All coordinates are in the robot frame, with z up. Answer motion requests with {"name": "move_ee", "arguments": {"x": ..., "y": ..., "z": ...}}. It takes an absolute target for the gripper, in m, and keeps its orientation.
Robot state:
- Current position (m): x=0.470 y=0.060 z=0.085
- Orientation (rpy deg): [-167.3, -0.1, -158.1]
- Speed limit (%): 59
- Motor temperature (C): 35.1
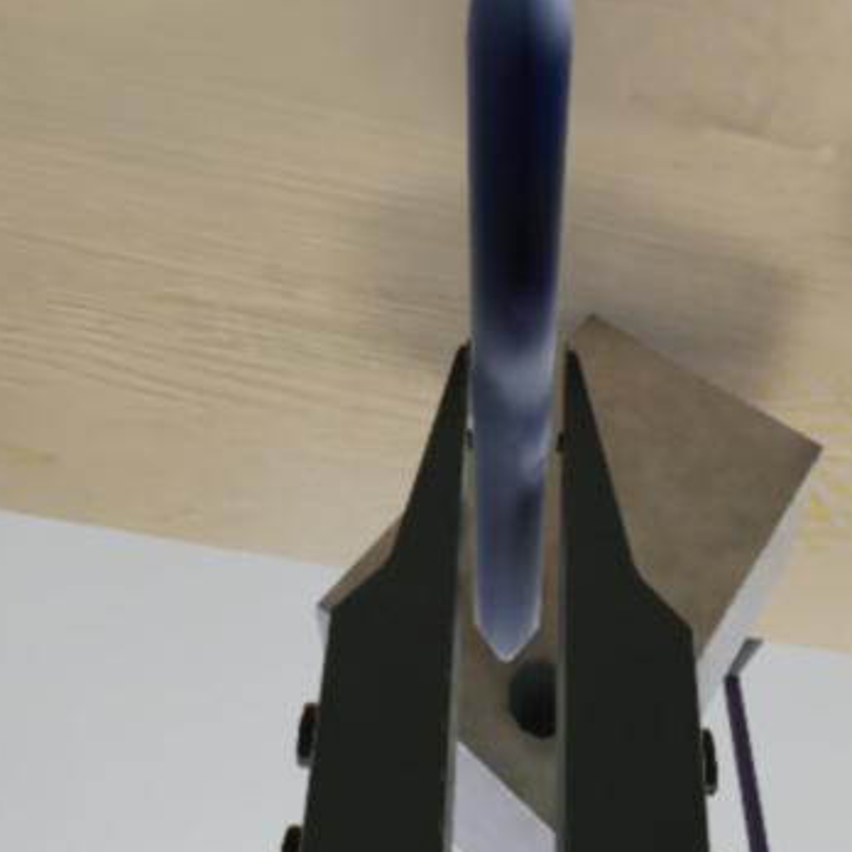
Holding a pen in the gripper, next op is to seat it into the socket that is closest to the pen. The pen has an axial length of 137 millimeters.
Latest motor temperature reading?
35.1 C

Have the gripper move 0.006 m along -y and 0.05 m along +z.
{"name": "move_ee", "arguments": {"x": 0.470, "y": 0.054, "z": 0.135}}
